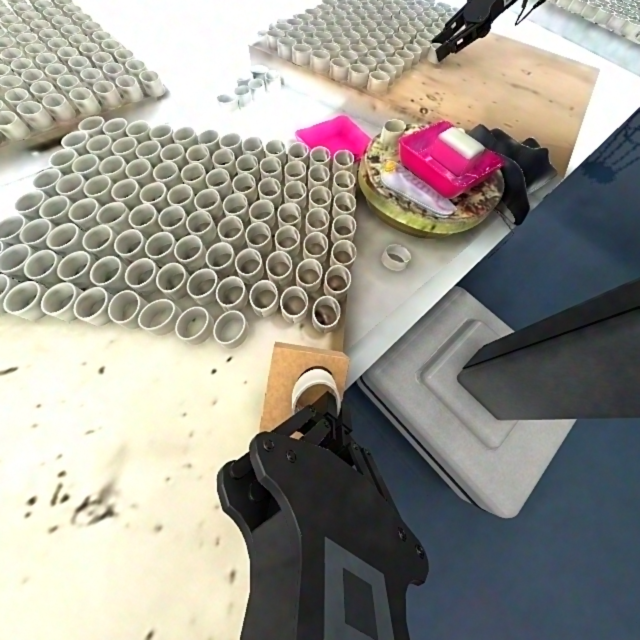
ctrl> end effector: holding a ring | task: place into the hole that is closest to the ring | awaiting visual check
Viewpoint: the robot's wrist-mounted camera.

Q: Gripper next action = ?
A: Swing the ring's rear end 4 deg right and 8 deg towards the camera, pivoting on its leading end. Move the ring 1 mm right and 3 mm away from the camera. Then guide it straight in.
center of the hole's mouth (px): (314, 390)
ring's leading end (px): (314, 393)
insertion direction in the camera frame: [-0.13, -0.06, 0.99]
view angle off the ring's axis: 28 deg
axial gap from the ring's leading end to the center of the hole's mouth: 12 mm
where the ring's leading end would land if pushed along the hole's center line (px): (312, 387)
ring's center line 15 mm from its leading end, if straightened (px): (316, 402)
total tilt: 9 deg
